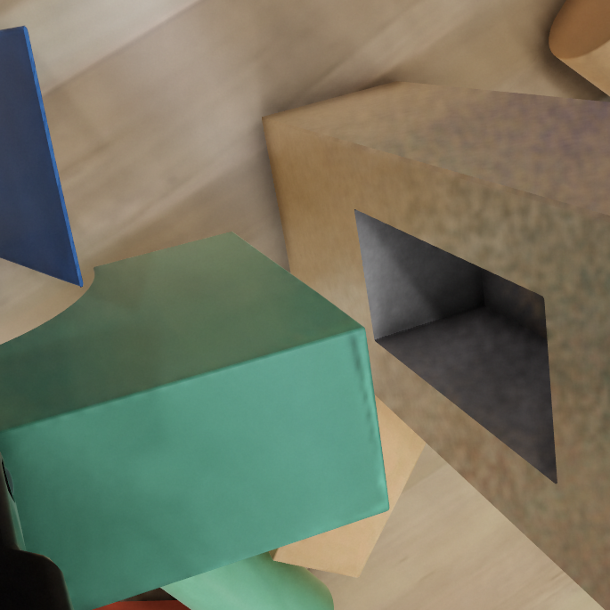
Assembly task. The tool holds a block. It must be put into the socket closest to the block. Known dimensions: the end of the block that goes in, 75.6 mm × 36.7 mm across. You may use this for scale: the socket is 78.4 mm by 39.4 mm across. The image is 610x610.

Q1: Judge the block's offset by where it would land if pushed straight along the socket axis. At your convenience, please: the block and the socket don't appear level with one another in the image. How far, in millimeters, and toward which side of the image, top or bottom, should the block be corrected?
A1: Toward the bottom, 4.5 mm
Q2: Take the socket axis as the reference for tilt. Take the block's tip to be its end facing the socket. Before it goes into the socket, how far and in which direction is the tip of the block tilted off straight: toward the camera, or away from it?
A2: 1.8° away from the camera
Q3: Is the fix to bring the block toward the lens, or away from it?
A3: Away from the lens, 4.5 mm.
